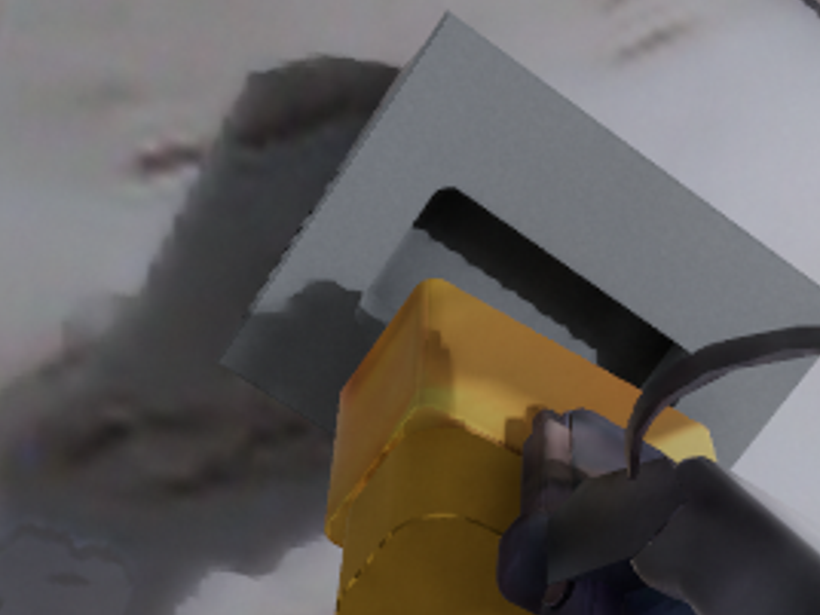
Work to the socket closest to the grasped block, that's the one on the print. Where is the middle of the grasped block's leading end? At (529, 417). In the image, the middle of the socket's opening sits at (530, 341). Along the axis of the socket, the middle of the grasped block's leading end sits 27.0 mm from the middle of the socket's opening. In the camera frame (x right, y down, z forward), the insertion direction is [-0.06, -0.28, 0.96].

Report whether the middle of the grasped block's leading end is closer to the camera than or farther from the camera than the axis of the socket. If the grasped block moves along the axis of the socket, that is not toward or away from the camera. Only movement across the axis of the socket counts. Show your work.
Leading end at (529, 417), socket at (530, 341)
Gap along the axis ≈ 27.0 mm
Pushed straight in, it lands at (526, 377)
Its miss has a component of 34.9 px farther from the camera
Scale that way ≈ 4.65 px/mm
Offset = 34.9 / 4.65 = 7.5 mm
=> farther
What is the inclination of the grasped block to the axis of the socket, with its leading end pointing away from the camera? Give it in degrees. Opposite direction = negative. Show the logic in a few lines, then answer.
If it were straight, the grasped block would be seen about 18° from end-on
It's seen about 36° from end-on
Its tail end leans 36 - 18 = 18° farther from the camera, so its leading end points closer to the camera
=> -18
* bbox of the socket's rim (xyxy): [347, 178, 707, 490]
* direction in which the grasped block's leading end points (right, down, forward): [-0.07, -0.56, 0.83]
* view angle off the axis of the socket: 15°
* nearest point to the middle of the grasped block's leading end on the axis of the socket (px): (534, 378)
